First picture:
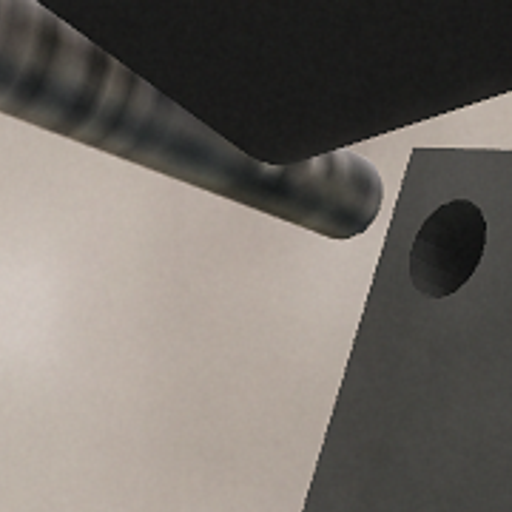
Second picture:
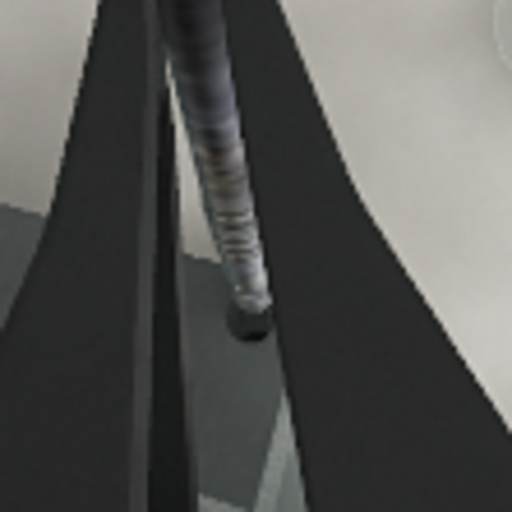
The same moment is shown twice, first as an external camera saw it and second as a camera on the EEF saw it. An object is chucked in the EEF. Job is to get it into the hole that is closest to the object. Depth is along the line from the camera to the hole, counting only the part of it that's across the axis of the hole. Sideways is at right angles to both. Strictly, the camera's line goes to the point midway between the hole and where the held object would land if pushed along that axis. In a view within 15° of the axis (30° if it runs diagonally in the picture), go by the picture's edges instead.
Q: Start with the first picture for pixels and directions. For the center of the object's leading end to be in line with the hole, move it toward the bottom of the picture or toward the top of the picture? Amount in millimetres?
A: Down, 0.5 mm
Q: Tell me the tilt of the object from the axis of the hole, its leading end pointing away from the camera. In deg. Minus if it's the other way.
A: -2.4
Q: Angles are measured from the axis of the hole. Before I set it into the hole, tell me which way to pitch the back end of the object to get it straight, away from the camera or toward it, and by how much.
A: Toward the camera by 2.4°
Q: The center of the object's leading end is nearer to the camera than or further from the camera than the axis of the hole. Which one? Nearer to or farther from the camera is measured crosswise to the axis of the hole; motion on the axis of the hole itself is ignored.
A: Further
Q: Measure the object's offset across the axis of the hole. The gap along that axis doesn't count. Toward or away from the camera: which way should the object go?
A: Toward the camera
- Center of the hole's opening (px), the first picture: [446, 249]
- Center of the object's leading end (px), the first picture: [360, 203]
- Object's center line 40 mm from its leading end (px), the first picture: [29, 57]
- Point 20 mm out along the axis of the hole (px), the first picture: [312, 187]
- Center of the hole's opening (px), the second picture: [249, 318]
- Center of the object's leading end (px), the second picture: [253, 293]
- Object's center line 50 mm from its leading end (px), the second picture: [232, 190]
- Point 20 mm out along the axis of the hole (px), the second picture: [241, 291]
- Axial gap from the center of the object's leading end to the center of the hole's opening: 11.4 mm
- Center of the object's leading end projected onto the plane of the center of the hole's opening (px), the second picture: [257, 308]
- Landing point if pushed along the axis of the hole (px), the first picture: [433, 238]
